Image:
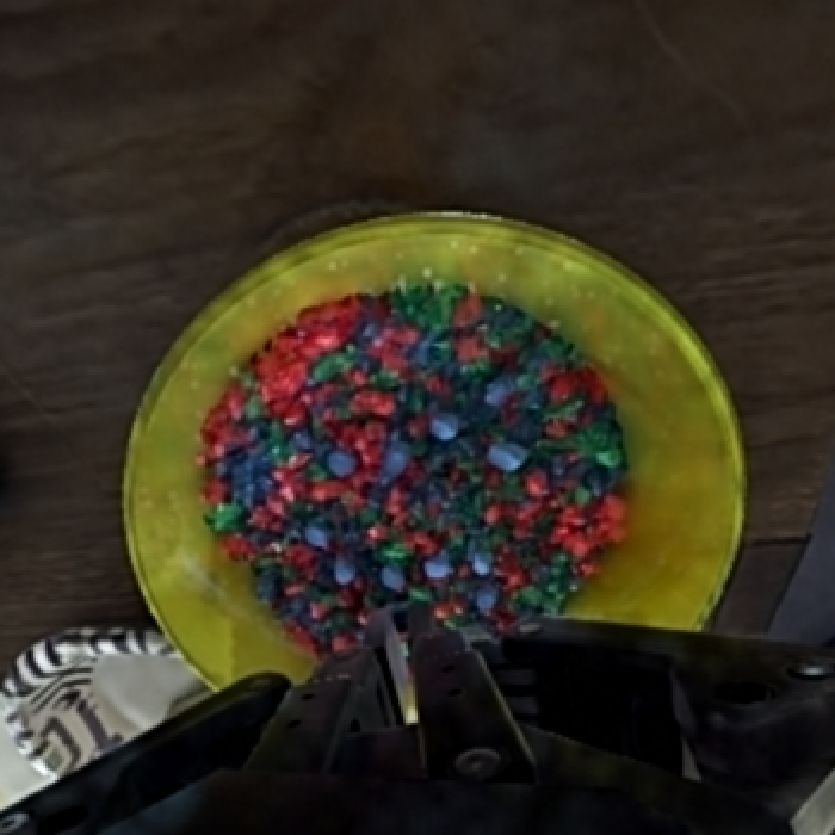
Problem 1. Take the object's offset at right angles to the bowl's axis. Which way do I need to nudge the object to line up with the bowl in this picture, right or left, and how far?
Right, 6.5 mm
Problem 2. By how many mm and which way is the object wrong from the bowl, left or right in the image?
6.5 mm left
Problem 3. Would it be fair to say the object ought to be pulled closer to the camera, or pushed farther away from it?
pulled
